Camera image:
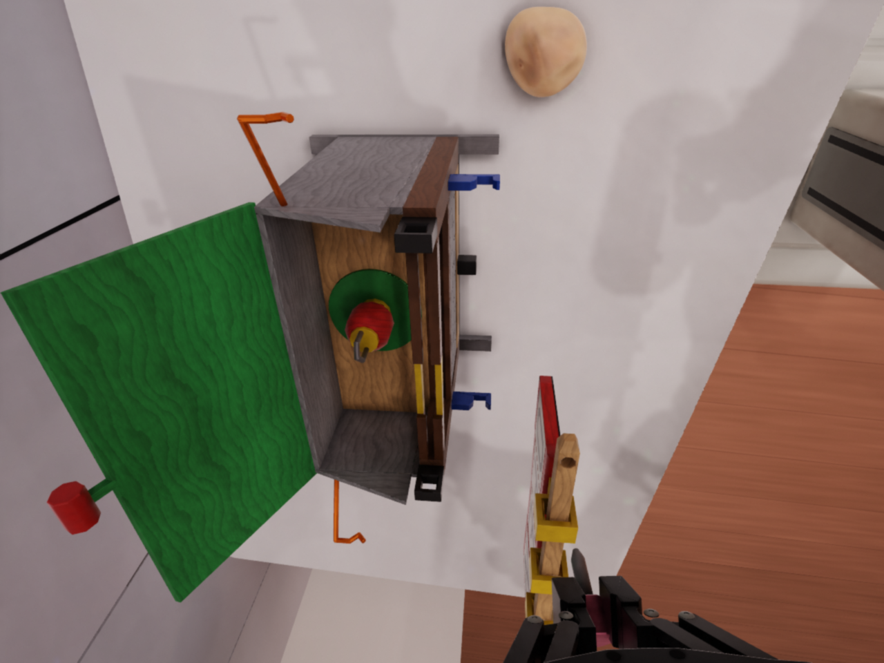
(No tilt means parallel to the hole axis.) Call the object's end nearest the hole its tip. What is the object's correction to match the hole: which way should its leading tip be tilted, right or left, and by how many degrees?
Right, 5 degrees

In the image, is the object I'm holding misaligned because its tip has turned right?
No

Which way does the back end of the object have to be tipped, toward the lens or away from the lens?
Toward the lens

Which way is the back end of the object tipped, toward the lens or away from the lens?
Away from the lens

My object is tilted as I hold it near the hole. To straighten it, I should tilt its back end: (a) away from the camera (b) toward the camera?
b

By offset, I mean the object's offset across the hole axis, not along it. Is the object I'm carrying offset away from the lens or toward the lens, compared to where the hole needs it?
It's offset away from the lens.

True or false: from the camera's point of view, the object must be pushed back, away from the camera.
False

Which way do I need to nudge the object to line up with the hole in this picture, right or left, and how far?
Right, 1.8 mm

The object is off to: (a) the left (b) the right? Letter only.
a

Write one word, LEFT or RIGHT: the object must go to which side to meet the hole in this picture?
RIGHT
